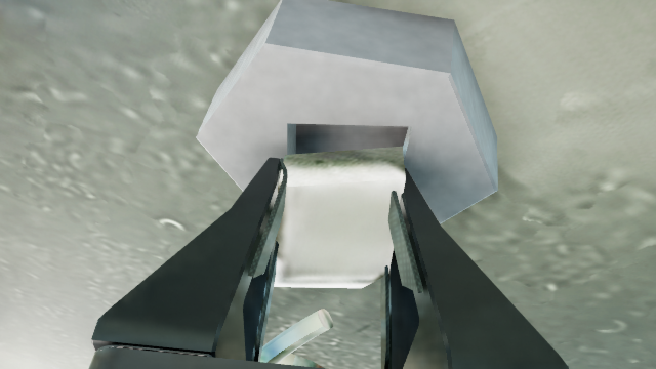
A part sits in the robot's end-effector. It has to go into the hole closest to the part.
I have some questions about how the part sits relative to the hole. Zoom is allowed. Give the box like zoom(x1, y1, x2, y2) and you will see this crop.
zoom(280, 110, 500, 330)
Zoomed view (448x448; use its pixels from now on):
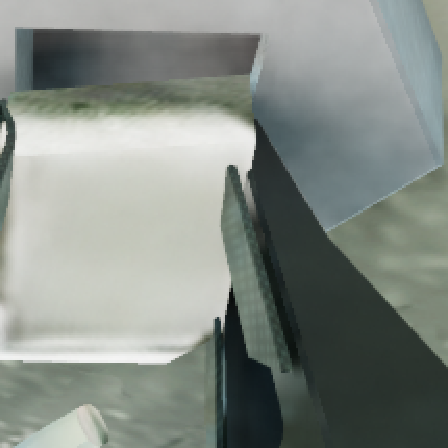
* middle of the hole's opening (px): (129, 112)
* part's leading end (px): (117, 177)
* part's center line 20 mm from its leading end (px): (111, 267)
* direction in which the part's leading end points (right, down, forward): [0.06, -0.58, 0.81]
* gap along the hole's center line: 12.6 mm
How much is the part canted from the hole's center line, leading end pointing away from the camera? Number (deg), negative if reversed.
17
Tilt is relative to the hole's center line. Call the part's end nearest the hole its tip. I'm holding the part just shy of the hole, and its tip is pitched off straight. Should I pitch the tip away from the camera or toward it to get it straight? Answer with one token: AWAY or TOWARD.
TOWARD
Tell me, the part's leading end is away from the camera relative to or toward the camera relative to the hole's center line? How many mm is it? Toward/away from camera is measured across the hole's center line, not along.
away, 0.2 mm
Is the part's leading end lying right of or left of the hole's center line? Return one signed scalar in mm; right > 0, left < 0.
0.3
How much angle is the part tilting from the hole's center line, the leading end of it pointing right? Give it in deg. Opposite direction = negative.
-5
